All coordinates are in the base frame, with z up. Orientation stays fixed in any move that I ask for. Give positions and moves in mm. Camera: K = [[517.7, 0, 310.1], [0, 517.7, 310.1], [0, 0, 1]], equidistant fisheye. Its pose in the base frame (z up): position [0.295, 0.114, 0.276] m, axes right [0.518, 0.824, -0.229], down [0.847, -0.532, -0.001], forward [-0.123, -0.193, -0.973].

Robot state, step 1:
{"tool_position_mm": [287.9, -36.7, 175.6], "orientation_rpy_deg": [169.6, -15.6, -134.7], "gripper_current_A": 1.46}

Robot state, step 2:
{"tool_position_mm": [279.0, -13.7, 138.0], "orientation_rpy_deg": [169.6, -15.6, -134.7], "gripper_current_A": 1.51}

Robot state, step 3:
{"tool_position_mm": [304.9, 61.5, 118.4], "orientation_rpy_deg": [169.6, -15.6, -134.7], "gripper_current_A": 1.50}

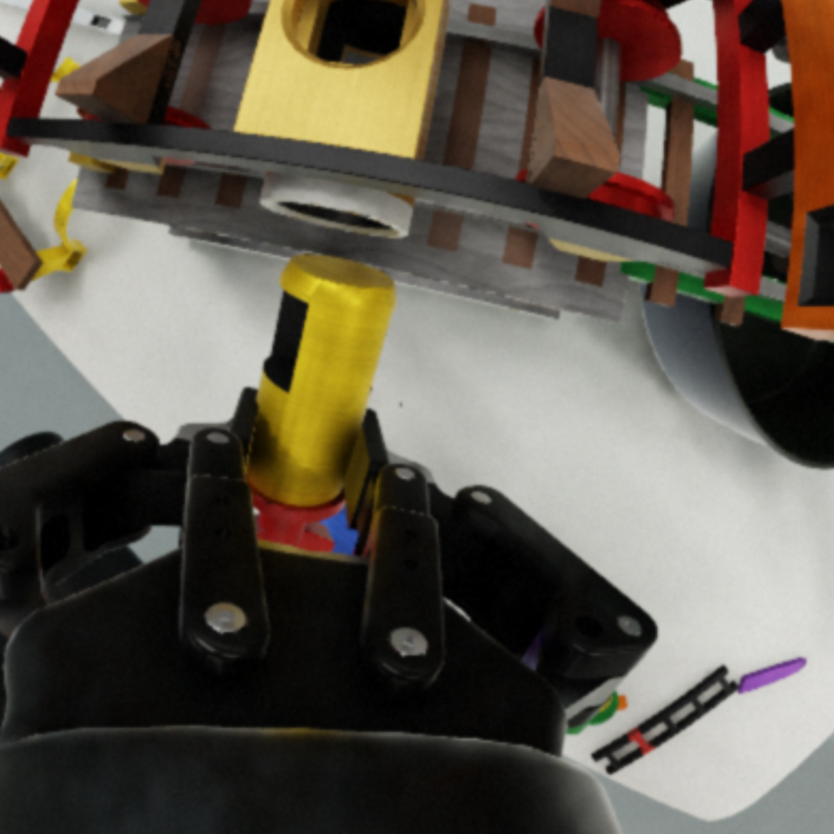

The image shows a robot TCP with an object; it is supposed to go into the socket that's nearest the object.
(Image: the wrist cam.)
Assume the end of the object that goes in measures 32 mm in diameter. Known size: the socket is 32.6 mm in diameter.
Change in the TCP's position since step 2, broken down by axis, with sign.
[25.9, 75.2, -19.6]
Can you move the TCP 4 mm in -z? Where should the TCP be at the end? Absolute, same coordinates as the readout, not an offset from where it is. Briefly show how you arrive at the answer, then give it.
Now at [304.9, 61.5, 118.4]
Move by [0.0, 0.0, -4.0]
x: 304.9 + 0.0 = 304.9
y: 61.5 + 0.0 = 61.5
z: 118.4 - 4.0 = 114.4
So: [304.9, 61.5, 114.4]
